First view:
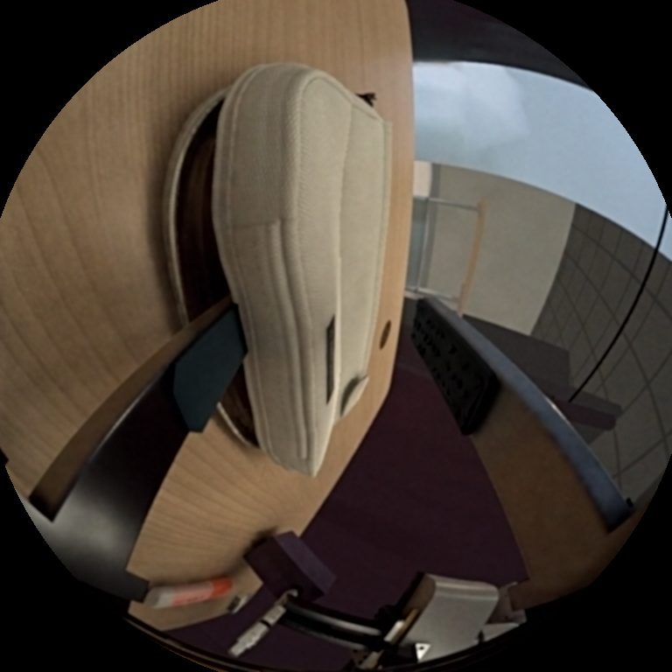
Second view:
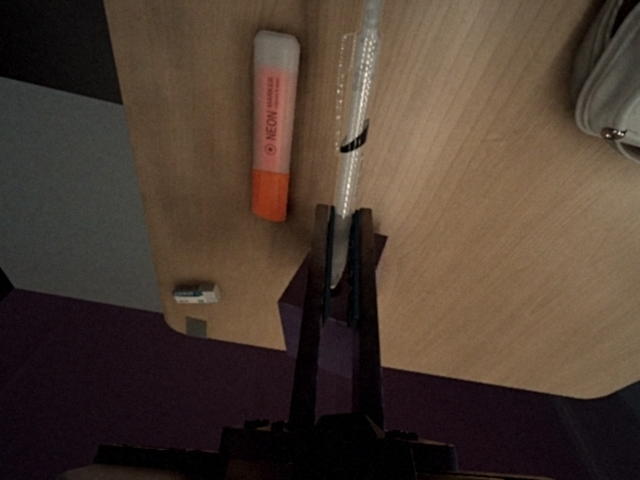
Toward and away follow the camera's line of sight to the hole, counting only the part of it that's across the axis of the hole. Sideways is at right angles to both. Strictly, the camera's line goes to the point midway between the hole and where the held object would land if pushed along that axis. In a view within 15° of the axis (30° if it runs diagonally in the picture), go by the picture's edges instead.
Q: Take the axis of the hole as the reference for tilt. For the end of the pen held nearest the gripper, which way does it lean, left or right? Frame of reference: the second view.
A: right

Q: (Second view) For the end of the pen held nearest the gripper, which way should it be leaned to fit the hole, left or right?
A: left

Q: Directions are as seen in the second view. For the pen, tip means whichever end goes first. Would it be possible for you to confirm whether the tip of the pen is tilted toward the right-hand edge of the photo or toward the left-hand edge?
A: It is tilted toward the left-hand edge.

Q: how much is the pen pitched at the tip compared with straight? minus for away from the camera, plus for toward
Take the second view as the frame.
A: -3°

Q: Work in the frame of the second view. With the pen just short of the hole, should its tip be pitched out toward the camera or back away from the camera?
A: Out toward the camera
